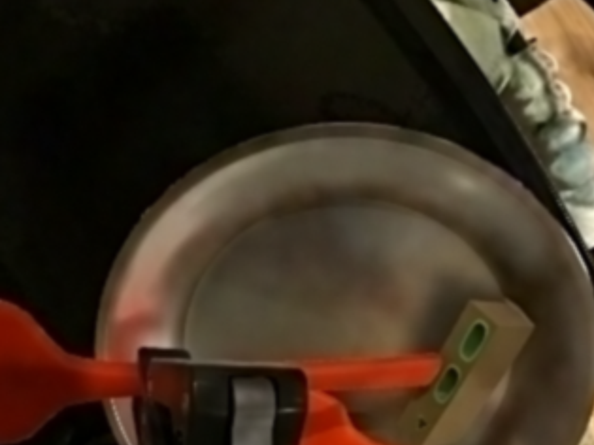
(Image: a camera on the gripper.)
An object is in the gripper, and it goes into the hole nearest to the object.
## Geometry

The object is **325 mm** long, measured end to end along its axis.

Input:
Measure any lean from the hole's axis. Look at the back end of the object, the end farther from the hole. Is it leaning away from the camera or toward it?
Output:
Away
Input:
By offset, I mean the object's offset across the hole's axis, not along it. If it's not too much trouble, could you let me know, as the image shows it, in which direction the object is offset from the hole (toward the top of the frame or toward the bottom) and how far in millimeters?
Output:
Toward the top of the frame, 9.2 mm
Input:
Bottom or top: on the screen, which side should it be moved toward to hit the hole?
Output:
bottom
